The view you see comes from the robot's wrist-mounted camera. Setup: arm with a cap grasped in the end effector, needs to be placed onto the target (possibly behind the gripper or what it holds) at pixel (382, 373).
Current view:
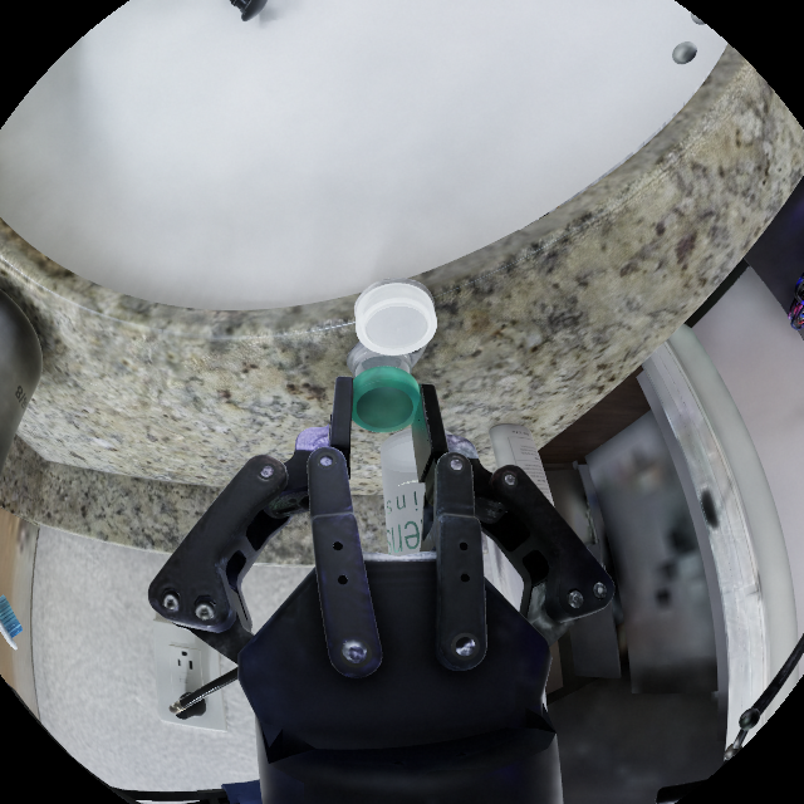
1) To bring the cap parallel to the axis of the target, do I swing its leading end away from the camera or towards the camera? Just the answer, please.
towards
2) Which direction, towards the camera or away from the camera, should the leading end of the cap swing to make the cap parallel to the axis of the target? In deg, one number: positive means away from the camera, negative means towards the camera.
-15
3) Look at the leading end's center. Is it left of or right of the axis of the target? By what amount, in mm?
0.0 mm
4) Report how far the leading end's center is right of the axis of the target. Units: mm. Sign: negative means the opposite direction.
0.0
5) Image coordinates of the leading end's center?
(384, 394)
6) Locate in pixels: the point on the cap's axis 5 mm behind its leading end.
(384, 402)
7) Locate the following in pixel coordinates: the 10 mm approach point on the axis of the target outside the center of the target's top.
(383, 392)
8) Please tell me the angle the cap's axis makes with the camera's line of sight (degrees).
41°
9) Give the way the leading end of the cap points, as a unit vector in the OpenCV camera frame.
[-0.08, -0.68, 0.73]
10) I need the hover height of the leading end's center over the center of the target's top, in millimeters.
11.2 mm
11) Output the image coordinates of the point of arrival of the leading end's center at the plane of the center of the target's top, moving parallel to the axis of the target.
(382, 373)
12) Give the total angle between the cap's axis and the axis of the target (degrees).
15°
